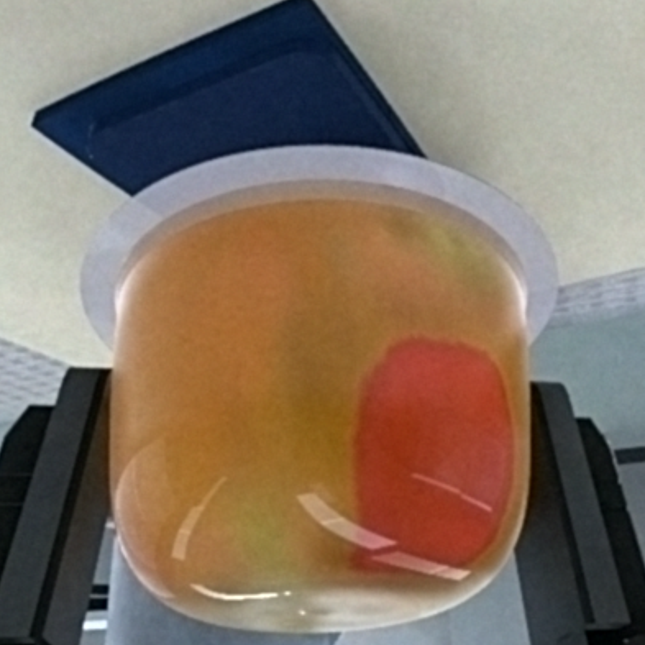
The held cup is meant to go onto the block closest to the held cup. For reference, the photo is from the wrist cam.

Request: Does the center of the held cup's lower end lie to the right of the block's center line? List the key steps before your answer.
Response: Leading end at (320, 319), block at (273, 181)
Gap along the axis ≈ 32.9 mm
Pushed straight on, it lands at (321, 180)
Its miss has a component of 48.5 px to the right
Scale that way ≈ 4.55 px/mm
Offset = 48.5 / 4.55 = 10.7 mm
=> yes
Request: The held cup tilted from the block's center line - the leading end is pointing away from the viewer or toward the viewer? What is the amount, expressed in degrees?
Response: 8° away
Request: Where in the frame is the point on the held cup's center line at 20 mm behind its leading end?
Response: (319, 420)
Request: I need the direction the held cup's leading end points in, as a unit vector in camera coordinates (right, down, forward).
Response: [-0.04, -0.73, 0.68]
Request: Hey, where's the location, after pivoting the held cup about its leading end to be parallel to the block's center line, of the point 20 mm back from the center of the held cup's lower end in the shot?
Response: (319, 426)
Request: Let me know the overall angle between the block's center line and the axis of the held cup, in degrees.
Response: 8
